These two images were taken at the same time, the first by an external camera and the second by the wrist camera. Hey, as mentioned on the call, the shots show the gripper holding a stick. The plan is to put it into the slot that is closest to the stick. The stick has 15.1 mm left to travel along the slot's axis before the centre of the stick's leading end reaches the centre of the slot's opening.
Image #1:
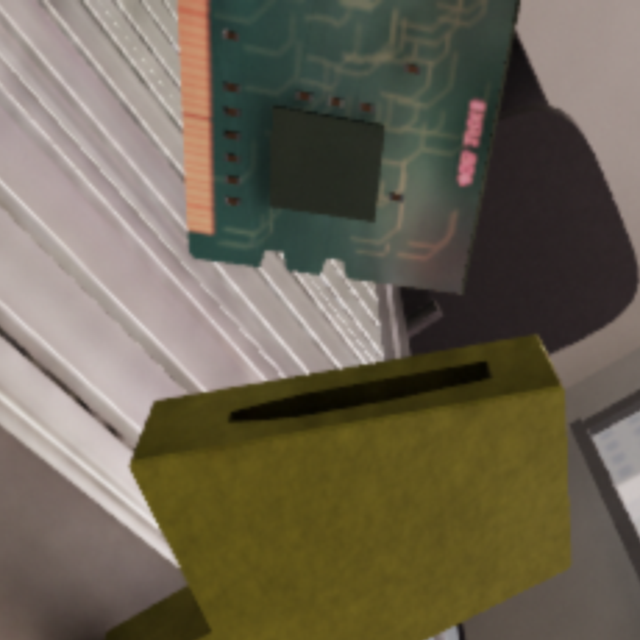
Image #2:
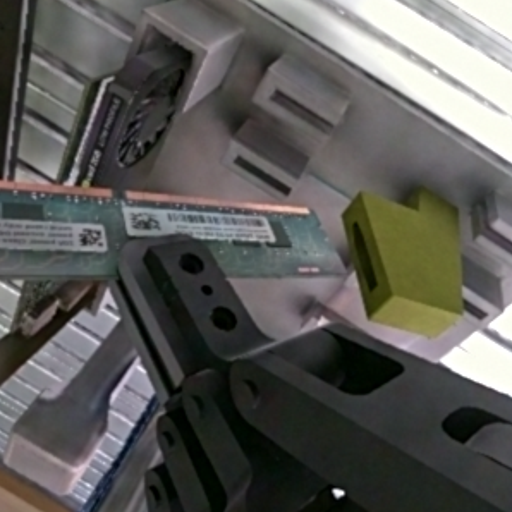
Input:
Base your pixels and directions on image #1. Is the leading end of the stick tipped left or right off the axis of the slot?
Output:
left

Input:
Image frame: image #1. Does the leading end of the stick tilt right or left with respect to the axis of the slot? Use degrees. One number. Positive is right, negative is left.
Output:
-18

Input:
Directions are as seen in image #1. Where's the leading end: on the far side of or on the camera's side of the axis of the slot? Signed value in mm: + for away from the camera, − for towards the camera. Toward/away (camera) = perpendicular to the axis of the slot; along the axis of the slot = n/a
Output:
1
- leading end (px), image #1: (331, 275)
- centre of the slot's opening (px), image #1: (360, 394)
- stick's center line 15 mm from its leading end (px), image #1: (342, 130)
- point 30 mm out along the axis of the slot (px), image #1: (297, 131)
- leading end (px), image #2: (329, 241)
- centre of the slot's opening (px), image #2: (363, 254)
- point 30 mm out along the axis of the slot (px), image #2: (291, 231)
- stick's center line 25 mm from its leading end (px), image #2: (270, 238)
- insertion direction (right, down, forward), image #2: [0.89, 0.30, 0.35]
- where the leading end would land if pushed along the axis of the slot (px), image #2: (364, 252)
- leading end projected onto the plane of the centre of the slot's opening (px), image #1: (359, 391)

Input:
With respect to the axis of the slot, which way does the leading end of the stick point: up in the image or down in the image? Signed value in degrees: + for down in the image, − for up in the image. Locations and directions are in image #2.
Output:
-12

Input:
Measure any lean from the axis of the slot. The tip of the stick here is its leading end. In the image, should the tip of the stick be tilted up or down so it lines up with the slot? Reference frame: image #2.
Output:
down
